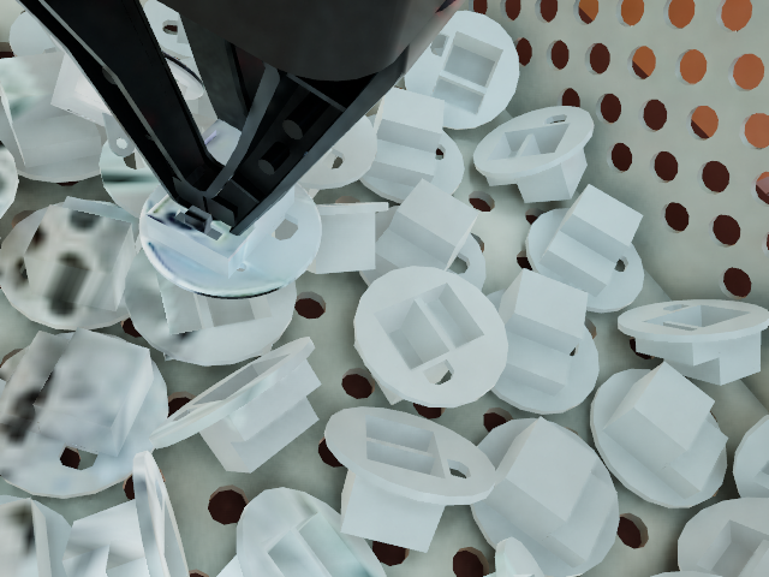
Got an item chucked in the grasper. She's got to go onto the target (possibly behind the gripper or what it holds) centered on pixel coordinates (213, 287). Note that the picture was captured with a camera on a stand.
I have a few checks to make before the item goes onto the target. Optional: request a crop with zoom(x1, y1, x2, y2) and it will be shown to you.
zoom(40, 60, 420, 440)
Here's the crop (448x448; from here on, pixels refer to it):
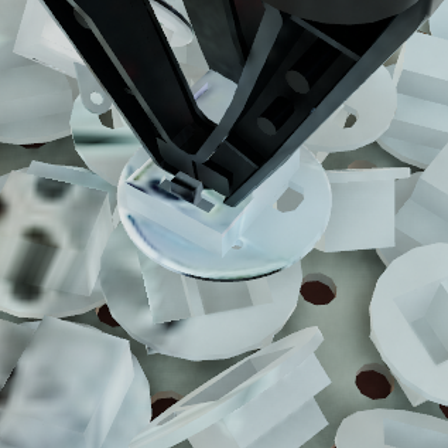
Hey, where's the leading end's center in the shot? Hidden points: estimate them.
(227, 202)
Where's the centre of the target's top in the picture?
(204, 267)
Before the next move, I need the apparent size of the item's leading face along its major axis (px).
209
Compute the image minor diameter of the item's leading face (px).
158
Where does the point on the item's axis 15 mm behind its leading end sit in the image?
(227, 137)
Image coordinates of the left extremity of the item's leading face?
(120, 195)
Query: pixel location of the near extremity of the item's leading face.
(220, 287)
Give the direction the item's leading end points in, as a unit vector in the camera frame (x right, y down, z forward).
[-0.17, 0.58, 0.80]
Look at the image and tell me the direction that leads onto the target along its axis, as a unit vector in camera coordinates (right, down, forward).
[-0.24, 0.55, 0.80]
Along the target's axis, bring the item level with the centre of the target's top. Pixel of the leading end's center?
(222, 245)
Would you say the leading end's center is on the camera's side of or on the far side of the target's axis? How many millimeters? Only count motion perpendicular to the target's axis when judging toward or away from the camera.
5.0 mm to the far side
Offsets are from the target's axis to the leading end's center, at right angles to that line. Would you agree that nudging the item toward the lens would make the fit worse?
No
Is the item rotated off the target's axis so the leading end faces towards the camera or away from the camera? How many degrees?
1° towards
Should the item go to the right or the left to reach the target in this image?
The left
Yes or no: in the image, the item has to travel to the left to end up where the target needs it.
Yes
